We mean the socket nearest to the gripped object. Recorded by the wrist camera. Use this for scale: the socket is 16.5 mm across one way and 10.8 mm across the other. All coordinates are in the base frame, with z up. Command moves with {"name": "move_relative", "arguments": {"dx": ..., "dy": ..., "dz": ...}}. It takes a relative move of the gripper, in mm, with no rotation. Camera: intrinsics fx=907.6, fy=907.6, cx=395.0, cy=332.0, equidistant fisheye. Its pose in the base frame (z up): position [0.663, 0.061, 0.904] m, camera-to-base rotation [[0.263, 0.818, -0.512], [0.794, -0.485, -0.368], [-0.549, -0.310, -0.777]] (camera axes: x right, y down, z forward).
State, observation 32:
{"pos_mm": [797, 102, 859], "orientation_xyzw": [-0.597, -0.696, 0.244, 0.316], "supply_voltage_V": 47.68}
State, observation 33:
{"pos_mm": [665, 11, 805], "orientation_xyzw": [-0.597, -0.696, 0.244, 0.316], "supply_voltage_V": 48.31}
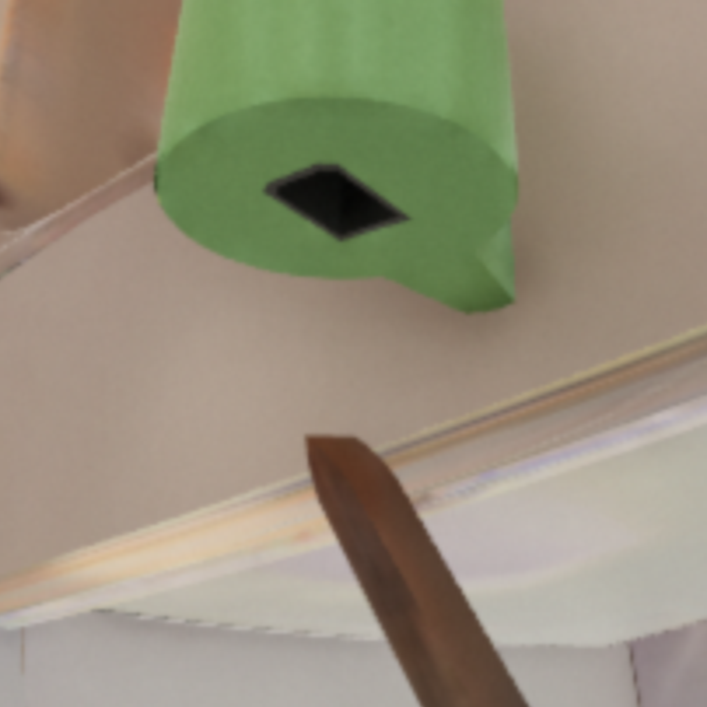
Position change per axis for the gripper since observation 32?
[-132, -91, -54]

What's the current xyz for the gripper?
[665, 11, 805]

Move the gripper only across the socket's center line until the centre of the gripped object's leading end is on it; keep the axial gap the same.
{"name": "move_relative", "arguments": {"dx": 0, "dy": 0, "dz": 0}}
